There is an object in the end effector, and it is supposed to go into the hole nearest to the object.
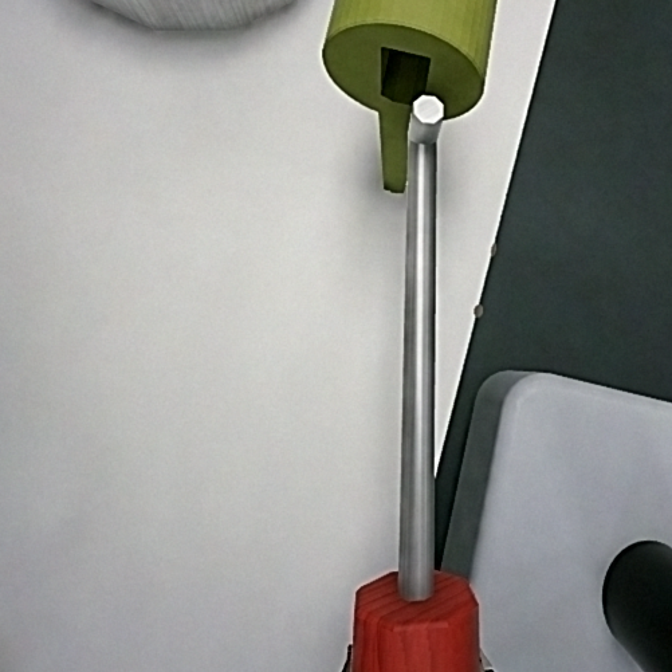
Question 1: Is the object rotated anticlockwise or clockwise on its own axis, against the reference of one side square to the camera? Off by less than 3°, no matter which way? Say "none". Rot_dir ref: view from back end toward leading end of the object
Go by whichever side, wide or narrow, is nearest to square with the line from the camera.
clockwise
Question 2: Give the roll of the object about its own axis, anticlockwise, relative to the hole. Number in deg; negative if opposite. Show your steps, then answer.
Across its leading end, its midline runs from [411, 113] to [438, 115]
Matched to the hole, that would run from [411, 113] to [438, 115]
So it's rolled about 0°
So: 0
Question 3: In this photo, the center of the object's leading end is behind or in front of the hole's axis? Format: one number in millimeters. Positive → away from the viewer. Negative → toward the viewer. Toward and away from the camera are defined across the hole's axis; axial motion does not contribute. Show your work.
Leading end at [424, 114], hole at [403, 80]
Gap along the axis ≈ 5.7 mm
Pushed straight in, it lands at [428, 93]
Its miss has a component of 7.5 px away from the viewer
Scale that way ≈ 2.3 px/mm
Offset = 7.5 / 2.3 = 3.3 mm
So: 3.3
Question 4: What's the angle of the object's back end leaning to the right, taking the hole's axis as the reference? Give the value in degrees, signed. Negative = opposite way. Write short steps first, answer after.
Leading end at [424, 114]
50 mm back along its center line: [421, 322]
If it were straight, that would be at [387, 319]
The difference has a component of 34.4 px to the right
At about 4.63 px/mm, that's 34.4 / 4.63 = 7.4 mm
Its back end leans asin(7.4 / 50) = 9° that way, so its leading end points to the left
So: 9
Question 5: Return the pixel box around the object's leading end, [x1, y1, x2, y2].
[409, 94, 441, 131]
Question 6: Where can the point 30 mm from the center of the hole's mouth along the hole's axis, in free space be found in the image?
[380, 198]
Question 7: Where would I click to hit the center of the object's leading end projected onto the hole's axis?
[399, 101]
